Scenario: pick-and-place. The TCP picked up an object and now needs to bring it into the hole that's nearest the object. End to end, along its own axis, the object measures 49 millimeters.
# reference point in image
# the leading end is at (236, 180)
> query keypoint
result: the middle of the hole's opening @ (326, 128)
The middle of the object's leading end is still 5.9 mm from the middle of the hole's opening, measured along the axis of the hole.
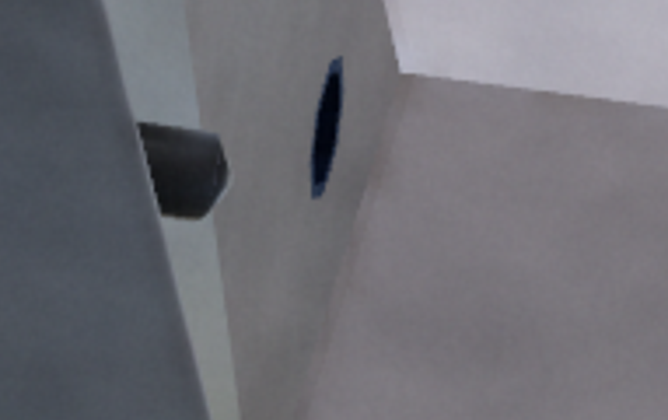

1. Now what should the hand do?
Tilt the object's back end 7° farther from the camera, pivoting on its leading end. Move the object 3.1 mm up in the image and 7.4 mm farther from the camera. Then guide it straight in.
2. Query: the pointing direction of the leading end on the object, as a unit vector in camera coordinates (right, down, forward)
[0.95, 0.16, 0.27]
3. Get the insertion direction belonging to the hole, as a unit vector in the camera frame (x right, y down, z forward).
[0.98, 0.14, 0.16]
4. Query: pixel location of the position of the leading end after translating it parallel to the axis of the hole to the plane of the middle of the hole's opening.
(356, 195)
